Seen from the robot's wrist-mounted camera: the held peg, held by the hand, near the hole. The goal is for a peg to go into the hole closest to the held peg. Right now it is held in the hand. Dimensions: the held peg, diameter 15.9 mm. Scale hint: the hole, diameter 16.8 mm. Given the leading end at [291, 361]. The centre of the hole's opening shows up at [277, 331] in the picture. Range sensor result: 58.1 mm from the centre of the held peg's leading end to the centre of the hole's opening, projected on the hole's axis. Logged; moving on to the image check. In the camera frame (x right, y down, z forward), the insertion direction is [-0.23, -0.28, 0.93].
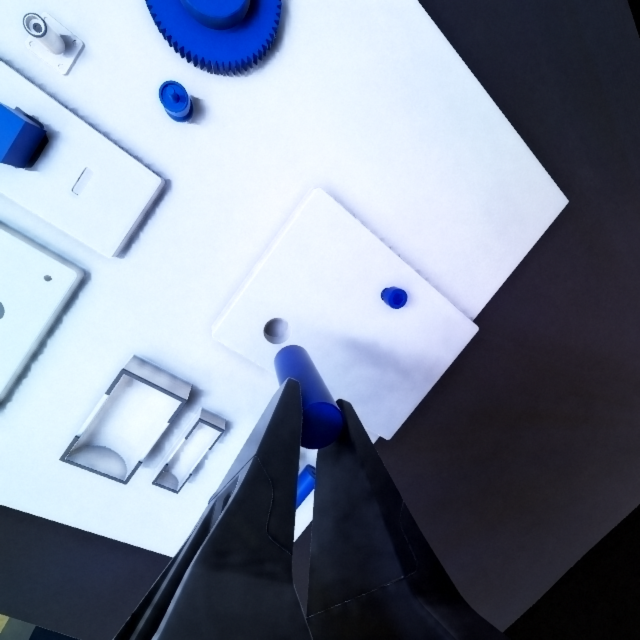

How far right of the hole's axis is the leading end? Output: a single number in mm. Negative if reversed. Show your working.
Leading end at [291, 361], hole at [277, 331]
Gap along the axis ≈ 58.1 mm
Pushed straight in, it lands at [278, 323]
Its miss has a component of 3.0 px right
Scale that way ≈ 1.67 px/mm
Offset = 3.0 / 1.67 = 1.8 mm
Final answer: 1.8

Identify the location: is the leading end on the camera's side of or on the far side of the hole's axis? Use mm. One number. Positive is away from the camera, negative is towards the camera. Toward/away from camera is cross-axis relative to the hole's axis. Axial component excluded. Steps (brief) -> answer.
Leading end at [291, 361], hole at [277, 331]
Gap along the axis ≈ 58.1 mm
Pushed straight in, it lands at [278, 323]
Its miss has a component of 7.4 px towards the camera
Scale that way ≈ 1.57 px/mm
Offset = 7.4 / 1.57 = 4.7 mm
Final answer: -4.7

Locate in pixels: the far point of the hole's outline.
[281, 343]

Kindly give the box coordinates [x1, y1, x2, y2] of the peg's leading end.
[273, 344, 309, 378]
